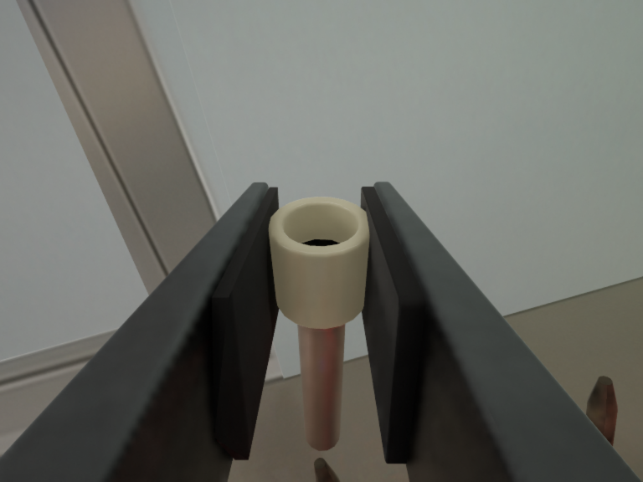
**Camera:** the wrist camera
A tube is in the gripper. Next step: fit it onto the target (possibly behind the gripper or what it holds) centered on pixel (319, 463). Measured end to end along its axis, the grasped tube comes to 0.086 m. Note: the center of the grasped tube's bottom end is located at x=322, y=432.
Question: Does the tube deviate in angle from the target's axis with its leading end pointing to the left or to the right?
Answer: left
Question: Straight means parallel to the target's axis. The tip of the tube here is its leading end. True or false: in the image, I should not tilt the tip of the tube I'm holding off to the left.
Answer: True
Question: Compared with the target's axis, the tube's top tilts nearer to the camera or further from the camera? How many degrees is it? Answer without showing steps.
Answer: nearer, 15 degrees
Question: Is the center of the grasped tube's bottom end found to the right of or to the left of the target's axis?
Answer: right
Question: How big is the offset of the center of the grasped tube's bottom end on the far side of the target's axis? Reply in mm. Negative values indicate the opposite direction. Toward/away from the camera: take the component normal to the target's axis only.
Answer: 4.2
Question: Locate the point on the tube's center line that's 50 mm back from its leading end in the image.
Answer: x=321, y=337
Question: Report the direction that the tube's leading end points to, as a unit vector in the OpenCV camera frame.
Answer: [0.01, 0.80, 0.60]
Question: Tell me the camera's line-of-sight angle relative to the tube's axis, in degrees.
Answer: 26 degrees
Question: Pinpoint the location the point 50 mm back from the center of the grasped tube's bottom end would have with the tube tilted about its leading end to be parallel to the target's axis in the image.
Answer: x=281, y=316
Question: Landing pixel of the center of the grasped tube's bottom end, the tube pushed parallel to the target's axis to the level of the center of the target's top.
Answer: x=327, y=447
